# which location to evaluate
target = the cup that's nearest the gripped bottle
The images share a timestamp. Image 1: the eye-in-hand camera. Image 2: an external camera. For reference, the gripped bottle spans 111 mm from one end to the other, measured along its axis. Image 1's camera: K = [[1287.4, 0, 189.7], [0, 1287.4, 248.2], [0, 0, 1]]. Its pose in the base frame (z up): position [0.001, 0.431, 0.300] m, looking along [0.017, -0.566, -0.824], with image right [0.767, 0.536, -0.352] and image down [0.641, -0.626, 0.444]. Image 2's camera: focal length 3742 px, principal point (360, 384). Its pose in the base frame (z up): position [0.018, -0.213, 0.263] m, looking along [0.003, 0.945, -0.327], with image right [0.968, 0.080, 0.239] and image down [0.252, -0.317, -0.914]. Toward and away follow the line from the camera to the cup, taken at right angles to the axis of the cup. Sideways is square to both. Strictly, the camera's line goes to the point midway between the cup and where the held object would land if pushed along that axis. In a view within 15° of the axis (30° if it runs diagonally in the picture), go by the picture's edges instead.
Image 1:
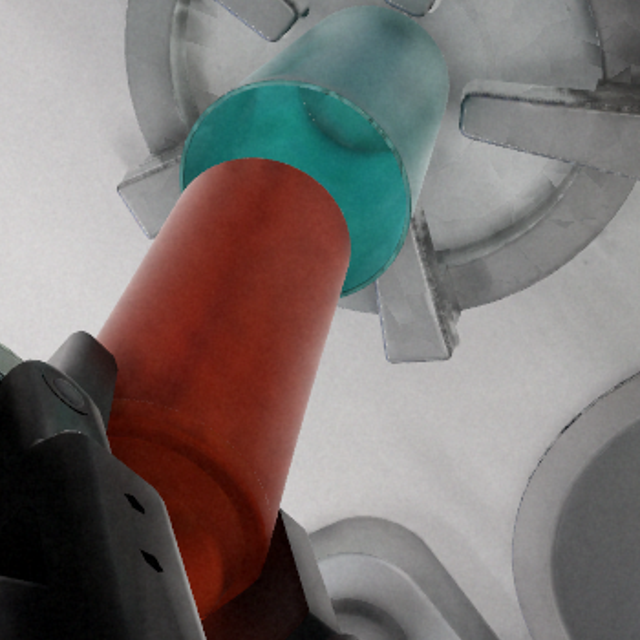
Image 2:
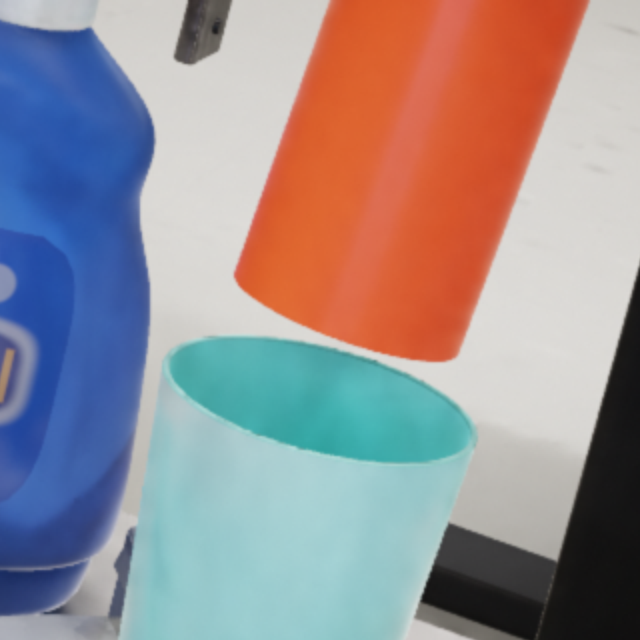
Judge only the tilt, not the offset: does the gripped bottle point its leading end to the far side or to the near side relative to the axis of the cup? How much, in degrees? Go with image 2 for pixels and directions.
5 deg to the near side

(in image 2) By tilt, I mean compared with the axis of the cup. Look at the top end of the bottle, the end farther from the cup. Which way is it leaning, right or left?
Right

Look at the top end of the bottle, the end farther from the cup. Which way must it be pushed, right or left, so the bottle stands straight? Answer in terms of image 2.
Left

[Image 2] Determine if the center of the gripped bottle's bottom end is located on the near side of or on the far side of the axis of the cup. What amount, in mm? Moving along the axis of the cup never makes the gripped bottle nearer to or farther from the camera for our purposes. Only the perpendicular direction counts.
3.8 mm to the near side

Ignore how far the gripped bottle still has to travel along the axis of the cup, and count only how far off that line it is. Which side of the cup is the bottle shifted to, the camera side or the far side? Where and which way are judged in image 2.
The camera side, 3.8 mm.
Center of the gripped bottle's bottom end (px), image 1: (259, 241)
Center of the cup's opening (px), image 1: (291, 195)
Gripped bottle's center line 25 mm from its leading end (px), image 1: (232, 306)
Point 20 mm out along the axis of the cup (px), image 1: (259, 239)
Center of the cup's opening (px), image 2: (320, 398)
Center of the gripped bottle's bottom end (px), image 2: (345, 315)
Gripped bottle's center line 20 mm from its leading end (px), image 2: (392, 187)
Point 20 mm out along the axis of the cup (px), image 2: (353, 272)
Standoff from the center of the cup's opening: 14.6 mm
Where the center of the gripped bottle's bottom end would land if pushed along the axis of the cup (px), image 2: (322, 407)
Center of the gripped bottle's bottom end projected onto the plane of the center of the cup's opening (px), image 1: (282, 209)

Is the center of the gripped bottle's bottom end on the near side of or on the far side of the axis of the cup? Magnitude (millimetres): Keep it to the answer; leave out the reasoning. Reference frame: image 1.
3.8 mm to the far side

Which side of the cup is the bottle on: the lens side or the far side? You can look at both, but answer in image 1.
the far side
